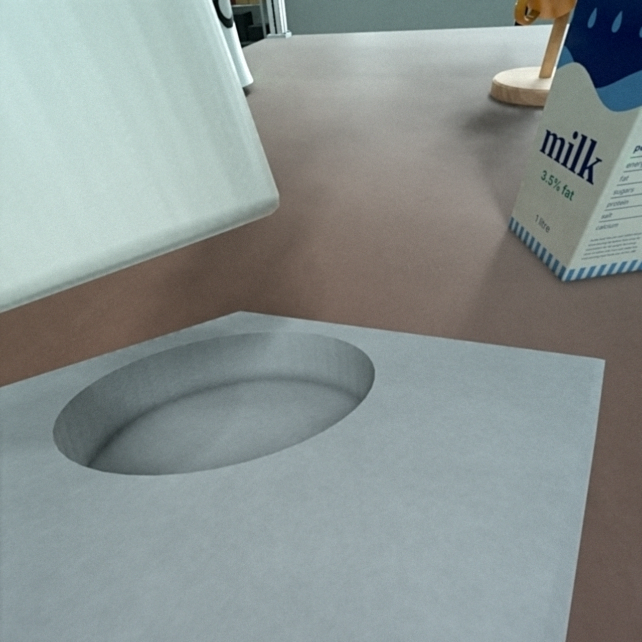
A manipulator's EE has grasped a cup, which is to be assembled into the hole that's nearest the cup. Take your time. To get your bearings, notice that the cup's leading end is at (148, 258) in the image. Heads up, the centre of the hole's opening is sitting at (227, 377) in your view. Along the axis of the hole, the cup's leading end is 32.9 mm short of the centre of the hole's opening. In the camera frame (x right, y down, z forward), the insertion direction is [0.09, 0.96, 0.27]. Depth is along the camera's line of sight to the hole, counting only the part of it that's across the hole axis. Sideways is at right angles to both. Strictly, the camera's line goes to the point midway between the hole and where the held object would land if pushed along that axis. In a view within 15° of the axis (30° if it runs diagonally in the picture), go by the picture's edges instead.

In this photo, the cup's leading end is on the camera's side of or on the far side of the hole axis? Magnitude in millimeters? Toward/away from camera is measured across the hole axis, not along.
Far side, 15 mm
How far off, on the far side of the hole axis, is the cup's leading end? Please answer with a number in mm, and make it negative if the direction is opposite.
+15
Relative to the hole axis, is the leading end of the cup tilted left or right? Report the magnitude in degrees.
Right, 14°
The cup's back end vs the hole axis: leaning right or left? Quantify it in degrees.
Left, 14°
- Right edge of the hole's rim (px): (358, 347)
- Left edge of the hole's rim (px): (58, 415)
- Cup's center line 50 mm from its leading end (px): (50, 57)
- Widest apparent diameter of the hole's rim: 329 px
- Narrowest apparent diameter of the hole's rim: 128 px
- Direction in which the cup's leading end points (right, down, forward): [0.33, 0.90, 0.29]
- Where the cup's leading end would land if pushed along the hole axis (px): (172, 369)
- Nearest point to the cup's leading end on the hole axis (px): (207, 256)
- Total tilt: 14°
